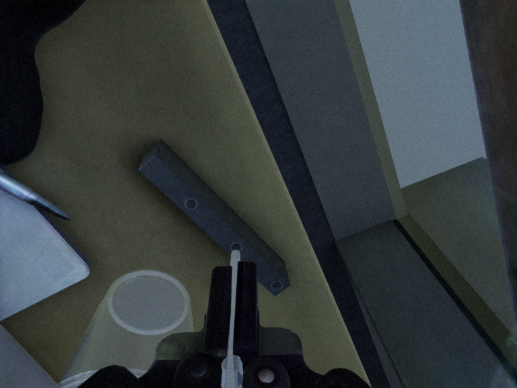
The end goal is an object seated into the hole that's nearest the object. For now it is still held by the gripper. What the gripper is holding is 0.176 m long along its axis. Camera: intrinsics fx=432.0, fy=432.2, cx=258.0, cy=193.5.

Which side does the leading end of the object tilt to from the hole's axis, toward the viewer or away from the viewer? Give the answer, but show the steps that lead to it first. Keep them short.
Leading end at (235, 254)
50 mm back along its center line: (235, 270)
If it were straight, that would be at (239, 304)
The difference has a component of 28.8 px toward the viewer
At about 1.47 px/mm, that's 28.8 / 1.47 = 19.6 mm
Its tail end leans asin(19.6 / 50) = 23° that way, so its leading end points away from the viewer
=> Away
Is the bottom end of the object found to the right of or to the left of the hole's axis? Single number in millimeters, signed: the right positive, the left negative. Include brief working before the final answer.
Leading end at (235, 254), hole at (236, 247)
Gap along the axis ≈ 2.3 mm
Pushed straight in, it lands at (235, 252)
Its miss has a component of 1.3 px to the left
Scale that way ≈ 1.51 px/mm
Offset = 1.3 / 1.51 = 0.9 mm
=> -0.9
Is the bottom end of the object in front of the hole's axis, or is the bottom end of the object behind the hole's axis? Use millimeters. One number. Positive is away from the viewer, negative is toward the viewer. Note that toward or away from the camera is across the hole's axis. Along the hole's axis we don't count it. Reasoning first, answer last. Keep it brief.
Leading end at (235, 254), hole at (236, 247)
Gap along the axis ≈ 2.3 mm
Pushed straight in, it lands at (235, 252)
Its miss has a component of 4.7 px away from the viewer
Scale that way ≈ 1.28 px/mm
Offset = 4.7 / 1.28 = 3.7 mm
=> 3.7
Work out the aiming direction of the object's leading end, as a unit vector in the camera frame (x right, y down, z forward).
[-0.05, -0.04, 1.00]
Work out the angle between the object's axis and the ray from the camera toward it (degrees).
10°
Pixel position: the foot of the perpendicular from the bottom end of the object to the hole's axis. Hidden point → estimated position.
(236, 249)
